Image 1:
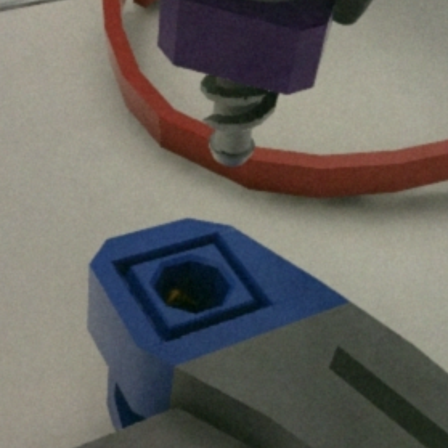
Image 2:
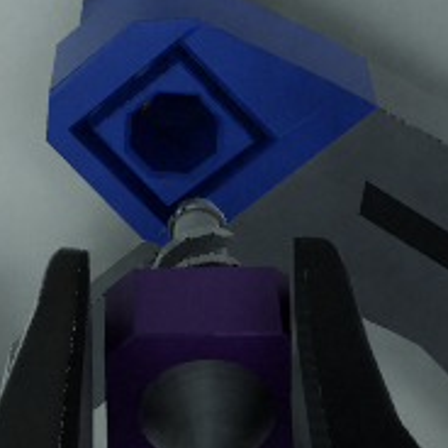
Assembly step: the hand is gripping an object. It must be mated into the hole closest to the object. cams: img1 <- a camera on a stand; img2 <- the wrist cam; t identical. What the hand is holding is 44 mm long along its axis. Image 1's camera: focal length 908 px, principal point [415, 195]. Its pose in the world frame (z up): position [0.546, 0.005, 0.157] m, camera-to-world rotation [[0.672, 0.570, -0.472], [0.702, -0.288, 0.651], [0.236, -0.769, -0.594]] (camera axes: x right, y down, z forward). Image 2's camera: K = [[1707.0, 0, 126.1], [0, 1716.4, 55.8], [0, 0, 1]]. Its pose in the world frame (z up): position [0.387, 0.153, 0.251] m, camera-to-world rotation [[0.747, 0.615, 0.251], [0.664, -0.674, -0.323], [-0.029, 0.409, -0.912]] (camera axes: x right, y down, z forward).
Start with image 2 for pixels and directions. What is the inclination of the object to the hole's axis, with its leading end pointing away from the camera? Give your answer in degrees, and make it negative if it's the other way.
-7
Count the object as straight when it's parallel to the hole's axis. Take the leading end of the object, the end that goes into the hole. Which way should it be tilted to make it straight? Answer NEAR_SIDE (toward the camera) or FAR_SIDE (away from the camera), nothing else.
FAR_SIDE
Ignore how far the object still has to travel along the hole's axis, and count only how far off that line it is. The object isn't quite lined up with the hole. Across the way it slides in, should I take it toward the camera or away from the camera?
away
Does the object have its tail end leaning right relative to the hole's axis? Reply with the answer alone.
Yes
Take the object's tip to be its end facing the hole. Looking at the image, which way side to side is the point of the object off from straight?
Left
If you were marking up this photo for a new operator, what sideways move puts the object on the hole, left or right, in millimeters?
Left, 3 mm
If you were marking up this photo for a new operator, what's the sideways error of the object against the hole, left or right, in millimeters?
Right, 3 mm
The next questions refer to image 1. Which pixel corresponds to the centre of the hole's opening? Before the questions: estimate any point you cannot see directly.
[193, 283]
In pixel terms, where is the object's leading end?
[230, 155]
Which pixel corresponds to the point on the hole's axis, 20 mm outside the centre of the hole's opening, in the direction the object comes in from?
[204, 192]
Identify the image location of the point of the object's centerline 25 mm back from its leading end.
[250, 26]
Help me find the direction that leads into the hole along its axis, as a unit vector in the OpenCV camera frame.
[-0.24, 0.77, 0.59]
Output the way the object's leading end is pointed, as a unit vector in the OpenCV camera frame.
[-0.25, 0.68, 0.69]
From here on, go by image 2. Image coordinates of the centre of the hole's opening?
[174, 135]
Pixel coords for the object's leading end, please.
[195, 213]
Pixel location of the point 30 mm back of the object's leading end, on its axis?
[205, 384]
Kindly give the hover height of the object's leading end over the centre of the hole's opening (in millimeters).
26 mm
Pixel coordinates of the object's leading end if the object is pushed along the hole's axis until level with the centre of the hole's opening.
[194, 117]
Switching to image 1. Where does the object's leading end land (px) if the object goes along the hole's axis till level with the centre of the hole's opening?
[212, 275]
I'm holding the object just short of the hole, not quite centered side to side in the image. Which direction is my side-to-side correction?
Leftward.
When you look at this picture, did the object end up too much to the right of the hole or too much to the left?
right
